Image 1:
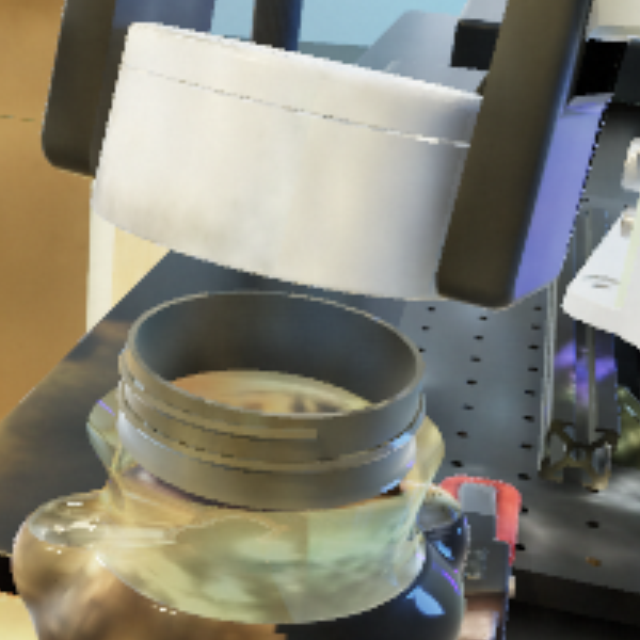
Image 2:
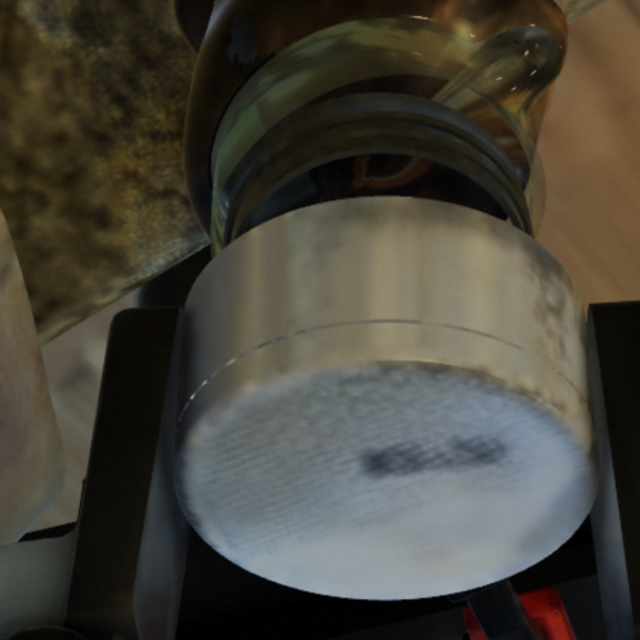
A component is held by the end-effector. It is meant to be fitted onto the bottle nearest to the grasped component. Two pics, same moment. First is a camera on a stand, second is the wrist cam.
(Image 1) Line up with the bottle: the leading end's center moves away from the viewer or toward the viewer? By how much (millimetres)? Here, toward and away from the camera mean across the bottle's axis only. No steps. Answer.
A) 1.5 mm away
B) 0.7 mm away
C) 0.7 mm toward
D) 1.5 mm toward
A
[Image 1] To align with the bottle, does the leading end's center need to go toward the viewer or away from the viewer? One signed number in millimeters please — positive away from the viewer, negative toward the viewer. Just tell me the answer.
1.5
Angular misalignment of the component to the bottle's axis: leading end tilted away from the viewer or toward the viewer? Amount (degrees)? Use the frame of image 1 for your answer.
toward, 11 degrees
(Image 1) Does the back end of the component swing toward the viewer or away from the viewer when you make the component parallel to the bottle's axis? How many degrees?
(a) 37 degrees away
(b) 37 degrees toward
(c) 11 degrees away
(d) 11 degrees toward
d
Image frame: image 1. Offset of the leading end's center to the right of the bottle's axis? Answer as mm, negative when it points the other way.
-0.6
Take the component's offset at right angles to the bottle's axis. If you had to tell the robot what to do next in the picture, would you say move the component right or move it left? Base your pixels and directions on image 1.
I'd say move it right.
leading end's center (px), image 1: (281, 243)
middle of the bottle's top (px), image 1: (275, 347)
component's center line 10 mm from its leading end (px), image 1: (302, 150)
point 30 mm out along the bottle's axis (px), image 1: (305, 76)
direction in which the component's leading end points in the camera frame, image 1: [-0.21, 0.94, 0.28]
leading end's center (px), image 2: (382, 336)
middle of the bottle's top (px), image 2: (379, 276)
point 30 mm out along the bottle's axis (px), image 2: (390, 465)
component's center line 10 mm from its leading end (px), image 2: (384, 415)
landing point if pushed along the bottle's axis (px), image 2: (378, 264)
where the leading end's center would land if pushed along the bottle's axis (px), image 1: (269, 352)
